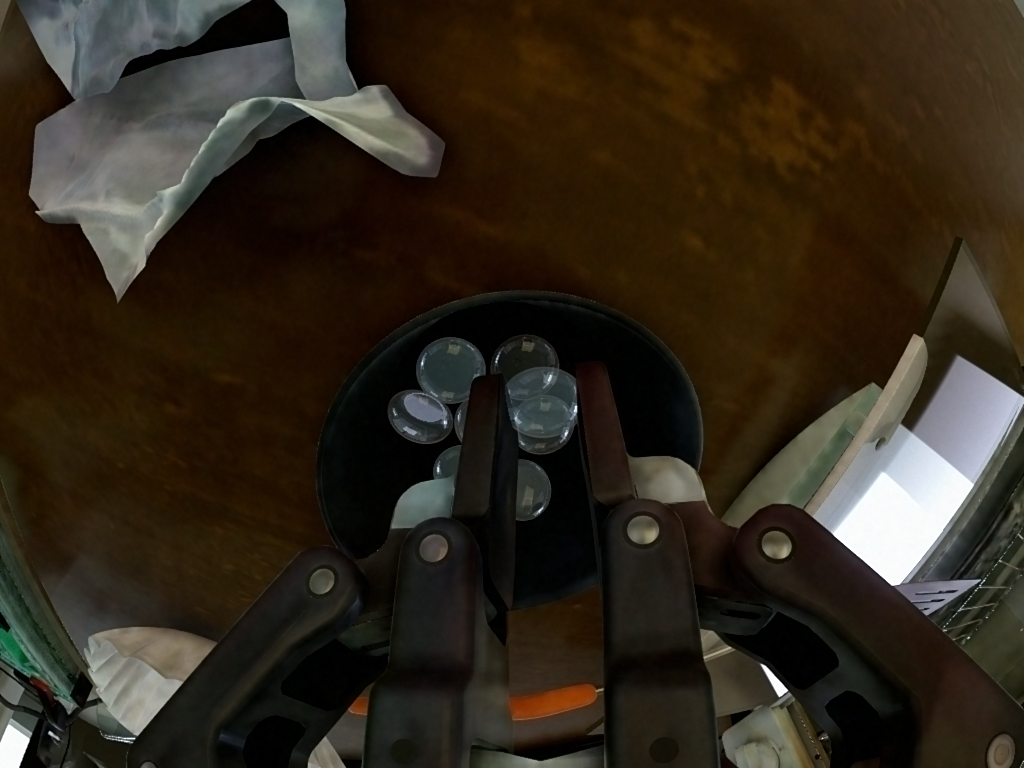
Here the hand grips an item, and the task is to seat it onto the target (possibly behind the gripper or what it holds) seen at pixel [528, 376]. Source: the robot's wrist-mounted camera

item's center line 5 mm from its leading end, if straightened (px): (546, 403)
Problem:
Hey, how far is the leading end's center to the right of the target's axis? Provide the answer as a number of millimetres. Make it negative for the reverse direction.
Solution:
2.0
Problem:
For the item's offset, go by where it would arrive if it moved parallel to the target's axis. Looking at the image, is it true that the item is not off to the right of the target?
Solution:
No
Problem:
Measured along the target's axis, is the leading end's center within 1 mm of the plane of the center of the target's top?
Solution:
no
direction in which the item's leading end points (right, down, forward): [0.03, -0.65, 0.76]
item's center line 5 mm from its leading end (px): (543, 408)
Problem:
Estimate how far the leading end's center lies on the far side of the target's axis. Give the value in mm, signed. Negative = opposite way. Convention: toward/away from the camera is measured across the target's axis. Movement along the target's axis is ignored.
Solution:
-2.2
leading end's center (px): (542, 393)
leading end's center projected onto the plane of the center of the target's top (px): (532, 366)
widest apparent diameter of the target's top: 43 px
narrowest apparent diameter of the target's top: 39 px
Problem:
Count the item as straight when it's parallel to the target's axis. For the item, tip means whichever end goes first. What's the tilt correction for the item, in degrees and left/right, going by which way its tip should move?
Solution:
12° left
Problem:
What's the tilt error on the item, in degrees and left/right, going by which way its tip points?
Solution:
12° right
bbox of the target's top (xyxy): [506, 356, 549, 395]
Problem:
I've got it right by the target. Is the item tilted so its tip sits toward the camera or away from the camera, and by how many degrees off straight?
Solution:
Tip toward the camera, 12°
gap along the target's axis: 16.0 mm
